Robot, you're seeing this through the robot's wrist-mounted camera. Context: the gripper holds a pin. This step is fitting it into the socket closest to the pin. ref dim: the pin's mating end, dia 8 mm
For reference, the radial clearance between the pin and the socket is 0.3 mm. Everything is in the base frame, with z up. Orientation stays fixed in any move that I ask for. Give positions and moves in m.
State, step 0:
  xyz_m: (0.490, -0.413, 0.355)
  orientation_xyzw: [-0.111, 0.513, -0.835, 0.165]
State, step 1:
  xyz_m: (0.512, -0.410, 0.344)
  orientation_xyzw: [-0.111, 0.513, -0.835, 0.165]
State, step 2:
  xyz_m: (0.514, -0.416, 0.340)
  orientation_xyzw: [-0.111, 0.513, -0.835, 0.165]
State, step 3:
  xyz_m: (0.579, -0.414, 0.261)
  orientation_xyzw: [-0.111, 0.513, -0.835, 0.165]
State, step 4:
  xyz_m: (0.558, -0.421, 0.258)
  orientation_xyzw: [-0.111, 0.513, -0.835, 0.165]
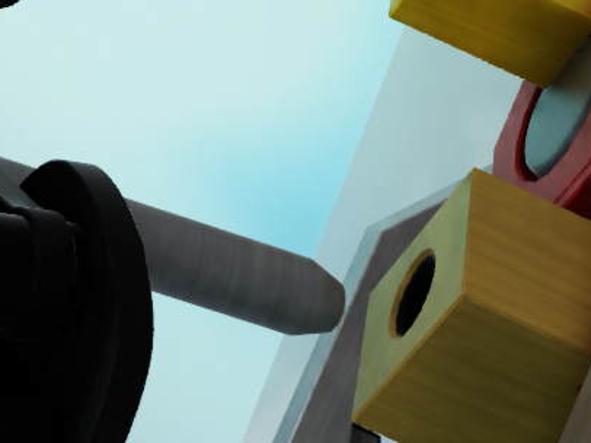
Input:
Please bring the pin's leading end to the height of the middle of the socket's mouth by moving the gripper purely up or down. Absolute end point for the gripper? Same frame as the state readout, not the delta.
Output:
(0.558, -0.421, 0.250)
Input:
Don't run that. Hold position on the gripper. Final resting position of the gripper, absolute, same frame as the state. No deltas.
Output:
(0.558, -0.421, 0.258)
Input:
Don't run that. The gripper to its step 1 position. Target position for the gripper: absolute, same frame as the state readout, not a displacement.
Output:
(0.512, -0.410, 0.344)
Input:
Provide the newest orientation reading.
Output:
[-0.111, 0.513, -0.835, 0.165]
